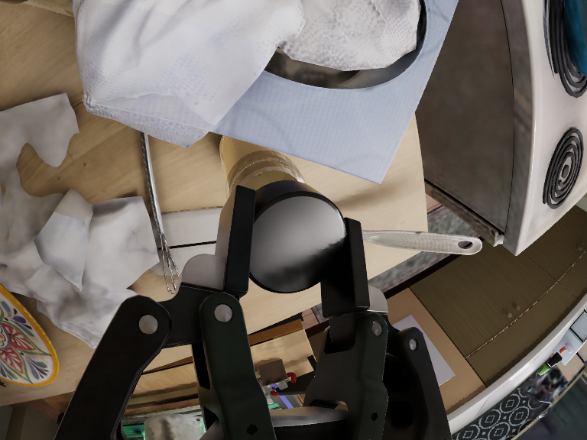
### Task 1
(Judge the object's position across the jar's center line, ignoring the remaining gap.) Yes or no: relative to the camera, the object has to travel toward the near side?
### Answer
Yes
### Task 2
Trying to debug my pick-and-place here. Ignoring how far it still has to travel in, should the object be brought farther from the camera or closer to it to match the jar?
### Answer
Closer
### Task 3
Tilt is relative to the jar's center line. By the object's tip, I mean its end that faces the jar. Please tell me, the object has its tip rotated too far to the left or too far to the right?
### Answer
Too far to the left.
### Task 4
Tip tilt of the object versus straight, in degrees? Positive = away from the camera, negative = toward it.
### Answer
+6°
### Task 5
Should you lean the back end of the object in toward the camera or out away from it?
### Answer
away
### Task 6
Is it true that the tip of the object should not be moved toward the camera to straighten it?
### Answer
No
